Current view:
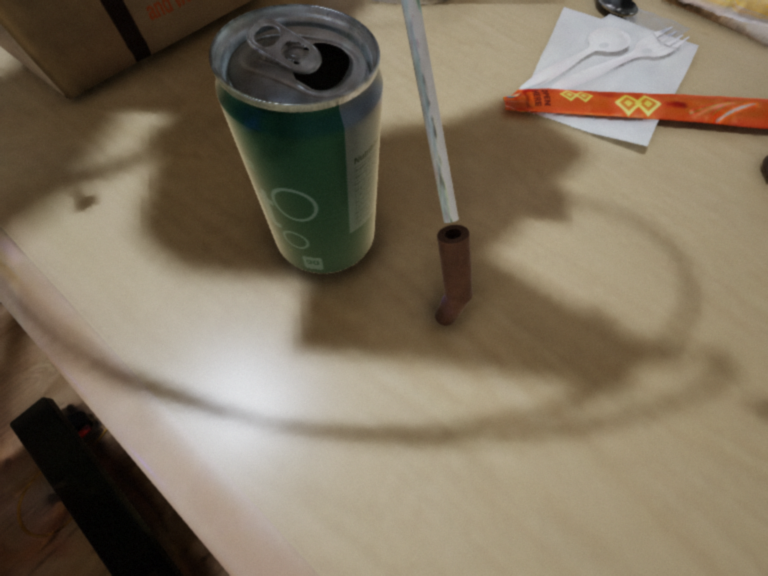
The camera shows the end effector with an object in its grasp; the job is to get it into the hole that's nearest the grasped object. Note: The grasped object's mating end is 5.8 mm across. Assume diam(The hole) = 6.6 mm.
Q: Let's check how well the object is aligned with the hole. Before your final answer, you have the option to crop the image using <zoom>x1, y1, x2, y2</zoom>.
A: <zoom>400, 130, 530, 260</zoom>
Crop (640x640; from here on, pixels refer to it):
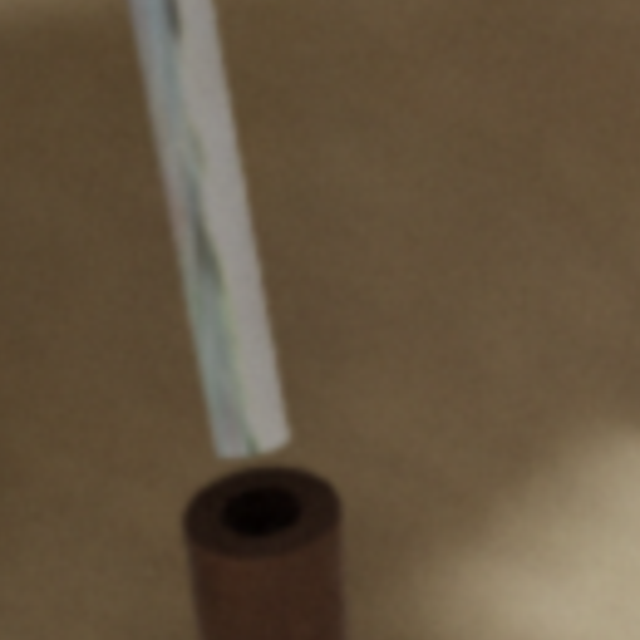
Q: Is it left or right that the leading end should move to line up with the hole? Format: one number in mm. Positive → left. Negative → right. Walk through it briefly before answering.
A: Leading end at (252, 446), hole at (261, 511)
Gap along the axis ≈ 6.4 mm
Pushed straight in, it lands at (258, 511)
Its miss has a component of 3.0 px left
Scale that way ≈ 12.37 px/mm
Offset = 3.0 / 12.37 = 0.2 mm
=> -0.2
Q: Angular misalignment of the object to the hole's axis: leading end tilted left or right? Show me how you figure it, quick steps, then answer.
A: Leading end at (252, 446)
30 mm back along its center line: (179, 52)
If it were straight, that would be at (217, 76)
The difference has a component of 37.0 px left
At about 14.45 px/mm, that's 37.0 / 14.45 = 2.6 mm
Its tail end leans asin(2.6 / 30) = 5° that way, so its leading end points right
=> right
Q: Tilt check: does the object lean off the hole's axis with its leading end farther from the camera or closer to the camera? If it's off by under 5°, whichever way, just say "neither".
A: closer
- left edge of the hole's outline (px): (220, 516)
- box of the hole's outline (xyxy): [220, 487, 302, 536]
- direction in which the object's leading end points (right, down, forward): [0.25, 0.89, 0.38]
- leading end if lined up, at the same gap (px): (255, 446)
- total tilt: 20°
